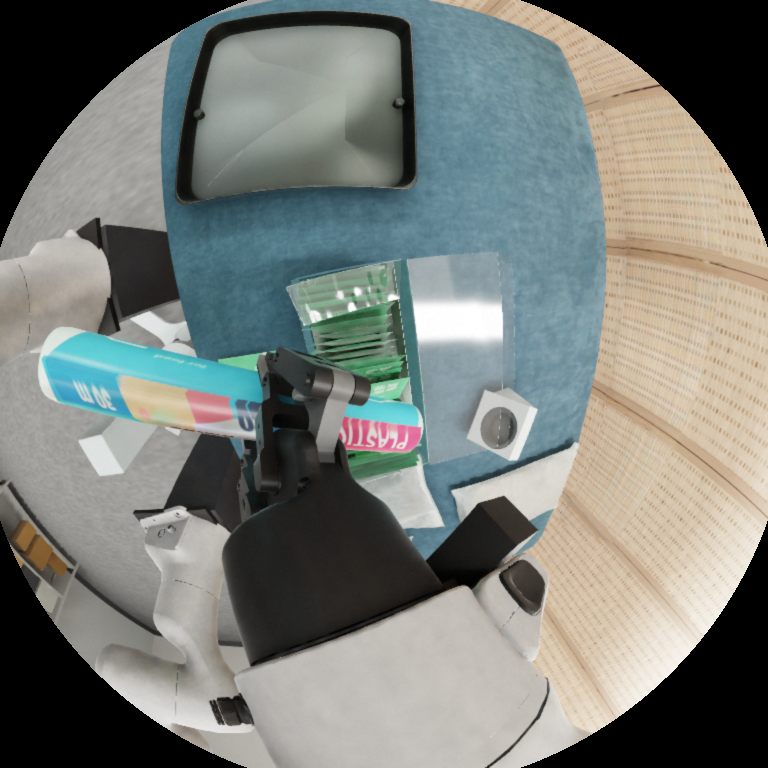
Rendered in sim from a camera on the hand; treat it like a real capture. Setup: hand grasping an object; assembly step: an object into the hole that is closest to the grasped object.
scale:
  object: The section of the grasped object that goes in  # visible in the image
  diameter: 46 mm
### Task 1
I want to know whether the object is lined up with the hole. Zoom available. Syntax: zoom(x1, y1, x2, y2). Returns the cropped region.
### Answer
zoom(310, 330, 540, 560)
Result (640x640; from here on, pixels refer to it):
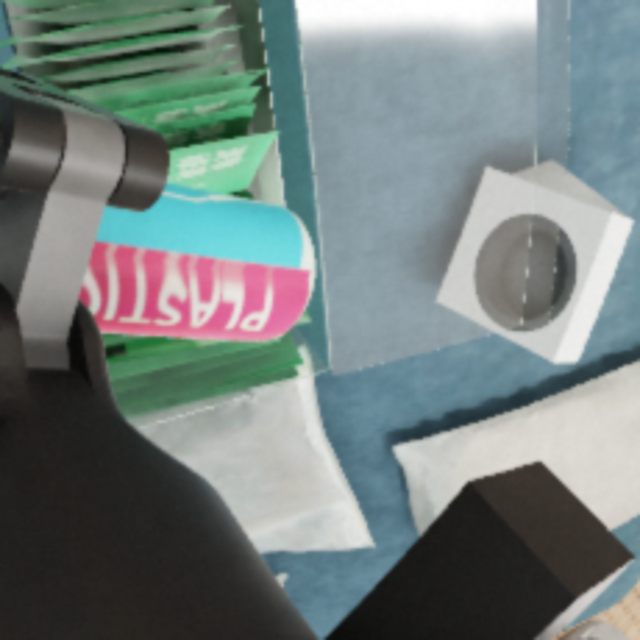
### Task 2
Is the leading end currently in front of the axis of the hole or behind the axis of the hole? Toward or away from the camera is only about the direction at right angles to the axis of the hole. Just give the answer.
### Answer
in front
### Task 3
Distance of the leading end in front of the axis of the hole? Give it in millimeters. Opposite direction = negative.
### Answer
6.5
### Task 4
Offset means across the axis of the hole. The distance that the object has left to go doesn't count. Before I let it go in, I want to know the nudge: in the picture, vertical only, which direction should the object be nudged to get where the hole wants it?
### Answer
Up
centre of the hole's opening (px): (523,272)
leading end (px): (268,273)
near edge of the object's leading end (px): (317,282)
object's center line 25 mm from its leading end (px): (211,266)
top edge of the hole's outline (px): (530,224)
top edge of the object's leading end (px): (279,207)
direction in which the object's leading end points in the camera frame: [0.77, 0.19, 0.61]
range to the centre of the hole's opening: 42.1 cm
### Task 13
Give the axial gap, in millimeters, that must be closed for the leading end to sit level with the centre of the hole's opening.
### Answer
Can't tell exactly from this far: roughly 166 to 209 mm. A closer look would settle it.
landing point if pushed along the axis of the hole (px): (529,305)
